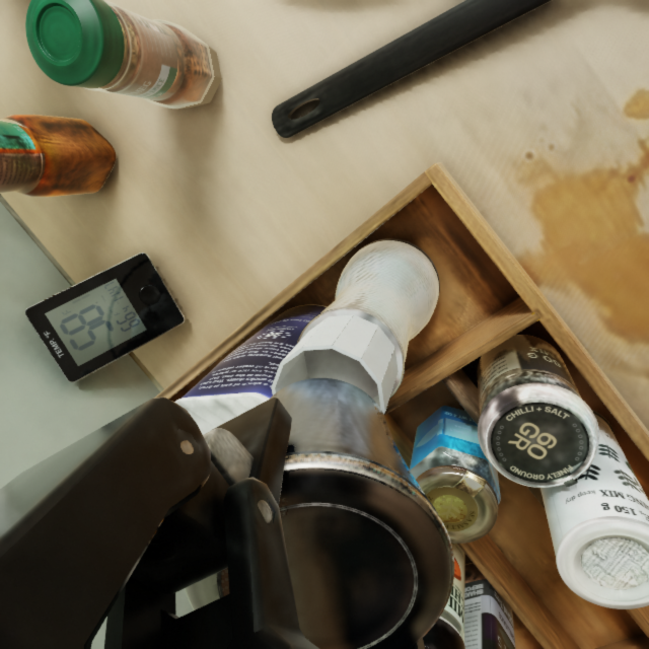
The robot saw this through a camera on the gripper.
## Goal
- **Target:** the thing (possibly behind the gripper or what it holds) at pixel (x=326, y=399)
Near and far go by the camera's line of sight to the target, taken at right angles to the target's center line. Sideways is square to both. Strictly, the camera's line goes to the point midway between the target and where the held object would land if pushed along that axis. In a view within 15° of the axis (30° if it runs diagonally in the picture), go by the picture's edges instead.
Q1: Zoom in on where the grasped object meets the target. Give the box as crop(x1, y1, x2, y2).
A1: crop(120, 300, 460, 640)
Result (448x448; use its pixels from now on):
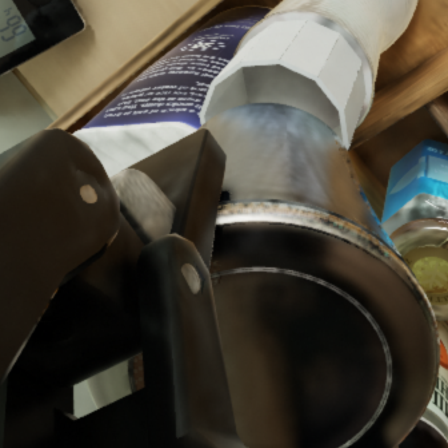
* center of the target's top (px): (272, 130)
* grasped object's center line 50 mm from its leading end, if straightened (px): (196, 316)
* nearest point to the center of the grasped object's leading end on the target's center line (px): (265, 141)

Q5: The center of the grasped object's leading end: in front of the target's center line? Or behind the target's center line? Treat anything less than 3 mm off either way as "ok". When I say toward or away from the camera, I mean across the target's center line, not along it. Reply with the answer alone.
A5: behind

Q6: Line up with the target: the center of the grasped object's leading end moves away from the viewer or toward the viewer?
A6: toward
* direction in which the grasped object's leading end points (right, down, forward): [0.01, -0.33, 0.94]

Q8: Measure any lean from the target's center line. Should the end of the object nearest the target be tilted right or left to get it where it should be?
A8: right

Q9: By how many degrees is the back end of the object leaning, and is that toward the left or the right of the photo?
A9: 13°, toward the right.
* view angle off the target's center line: 31°
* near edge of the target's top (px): (305, 69)
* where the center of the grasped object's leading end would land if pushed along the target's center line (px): (271, 170)
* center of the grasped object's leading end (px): (265, 183)
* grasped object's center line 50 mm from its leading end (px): (261, 325)
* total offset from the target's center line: 12.3 mm
